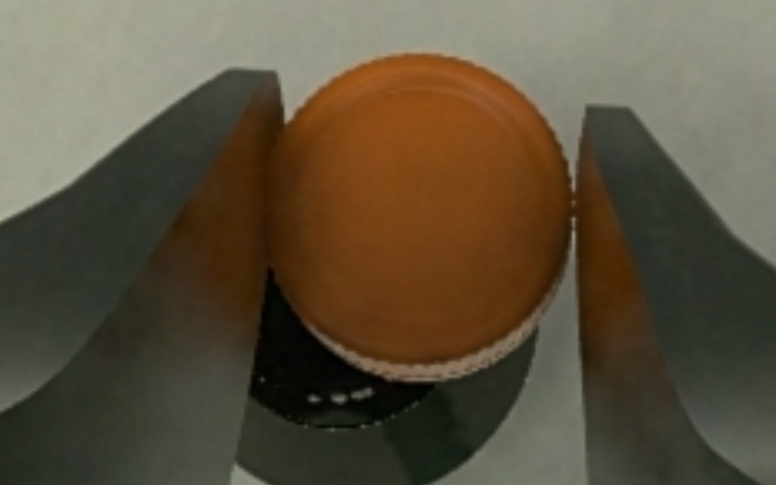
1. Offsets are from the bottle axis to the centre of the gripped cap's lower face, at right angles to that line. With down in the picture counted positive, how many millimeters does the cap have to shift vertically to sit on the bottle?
4 mm
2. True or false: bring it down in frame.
True
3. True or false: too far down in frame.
False
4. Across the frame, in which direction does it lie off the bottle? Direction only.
right
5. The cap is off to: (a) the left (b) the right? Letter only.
b
